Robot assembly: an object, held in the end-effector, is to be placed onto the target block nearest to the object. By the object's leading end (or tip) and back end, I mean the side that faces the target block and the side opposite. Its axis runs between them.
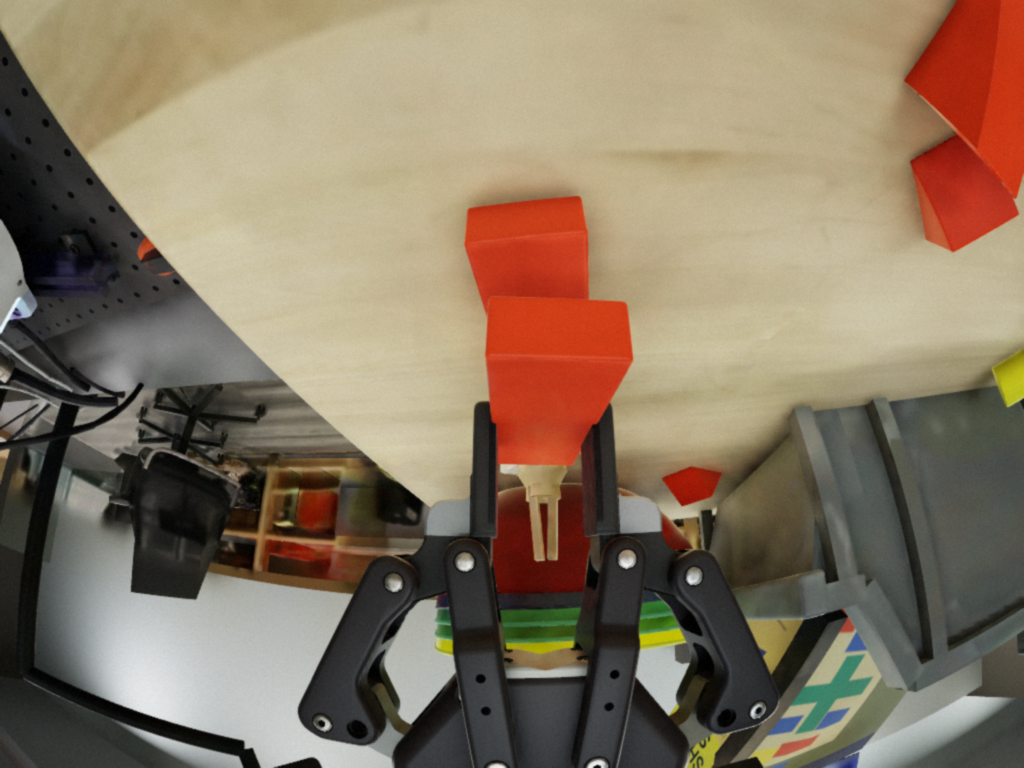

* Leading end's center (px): [543, 382]
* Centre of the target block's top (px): [542, 343]
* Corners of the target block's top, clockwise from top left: [461, 243], [590, 230], [589, 403], [514, 409]
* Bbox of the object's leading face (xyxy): [488, 294, 628, 429]
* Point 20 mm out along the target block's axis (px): [545, 401]
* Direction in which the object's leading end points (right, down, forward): [0.02, -0.92, 0.40]
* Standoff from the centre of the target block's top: 13.5 mm
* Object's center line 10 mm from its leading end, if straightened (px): [545, 413]
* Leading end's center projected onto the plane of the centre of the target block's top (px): [541, 344]

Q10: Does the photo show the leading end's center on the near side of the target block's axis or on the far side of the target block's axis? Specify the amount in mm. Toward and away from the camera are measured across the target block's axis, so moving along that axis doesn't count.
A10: 0.5 mm to the far side

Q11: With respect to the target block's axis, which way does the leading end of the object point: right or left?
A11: Right

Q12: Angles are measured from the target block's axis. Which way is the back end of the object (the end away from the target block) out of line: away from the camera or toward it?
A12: Away from the camera

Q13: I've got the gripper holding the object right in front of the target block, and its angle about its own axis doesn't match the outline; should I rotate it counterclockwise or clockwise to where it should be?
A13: Rotate it 8.9° counterclockwise.

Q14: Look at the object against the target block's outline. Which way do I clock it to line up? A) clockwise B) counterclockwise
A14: B
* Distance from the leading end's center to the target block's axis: 0.5 mm
